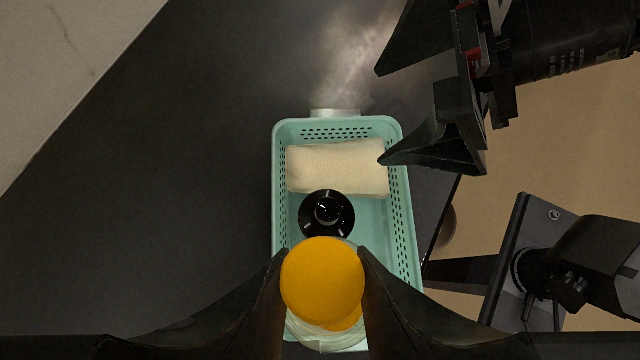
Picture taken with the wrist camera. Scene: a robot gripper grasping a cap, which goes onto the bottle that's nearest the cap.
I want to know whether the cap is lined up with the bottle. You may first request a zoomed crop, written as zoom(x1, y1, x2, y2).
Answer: zoom(250, 210, 400, 360)
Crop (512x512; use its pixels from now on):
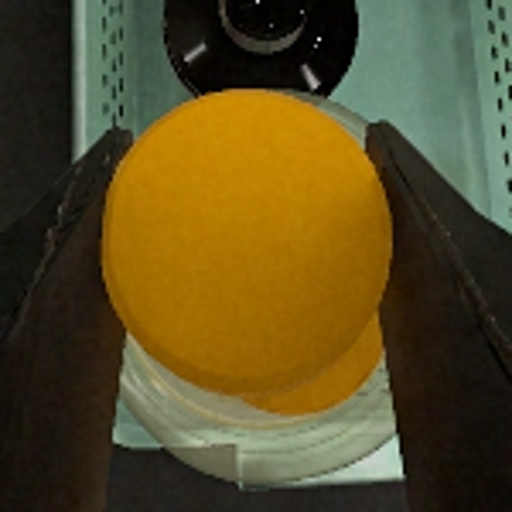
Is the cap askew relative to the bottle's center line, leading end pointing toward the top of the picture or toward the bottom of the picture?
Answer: down
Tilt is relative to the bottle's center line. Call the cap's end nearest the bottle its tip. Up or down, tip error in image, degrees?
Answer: Down 11.3°
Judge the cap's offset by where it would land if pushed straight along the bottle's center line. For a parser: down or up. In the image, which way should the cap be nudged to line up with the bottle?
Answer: down
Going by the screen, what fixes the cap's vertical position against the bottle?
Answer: Bring it lower
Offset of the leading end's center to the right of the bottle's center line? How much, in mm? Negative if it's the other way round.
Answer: -8
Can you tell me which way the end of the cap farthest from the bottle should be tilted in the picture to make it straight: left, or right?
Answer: Right
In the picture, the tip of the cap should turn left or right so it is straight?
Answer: left
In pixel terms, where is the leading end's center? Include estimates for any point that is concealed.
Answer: [248, 251]
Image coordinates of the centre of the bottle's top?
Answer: [295, 312]
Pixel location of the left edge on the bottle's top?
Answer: [205, 312]
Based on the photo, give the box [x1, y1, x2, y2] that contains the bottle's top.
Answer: [206, 218, 385, 411]
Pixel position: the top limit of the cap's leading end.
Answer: [248, 120]
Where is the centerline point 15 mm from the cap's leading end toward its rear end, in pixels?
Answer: [244, 228]
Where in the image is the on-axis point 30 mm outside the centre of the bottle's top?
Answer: [313, 336]
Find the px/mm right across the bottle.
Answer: 6.6
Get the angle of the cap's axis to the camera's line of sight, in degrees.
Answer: 9.2 deg
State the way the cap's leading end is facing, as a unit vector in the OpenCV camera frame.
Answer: [0.03, 0.47, 0.88]
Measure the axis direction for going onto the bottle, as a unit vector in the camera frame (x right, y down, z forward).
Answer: [-0.02, 0.29, 0.96]
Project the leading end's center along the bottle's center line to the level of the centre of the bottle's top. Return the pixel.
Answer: [242, 242]
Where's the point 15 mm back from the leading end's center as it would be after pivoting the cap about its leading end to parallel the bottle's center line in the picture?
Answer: [252, 257]
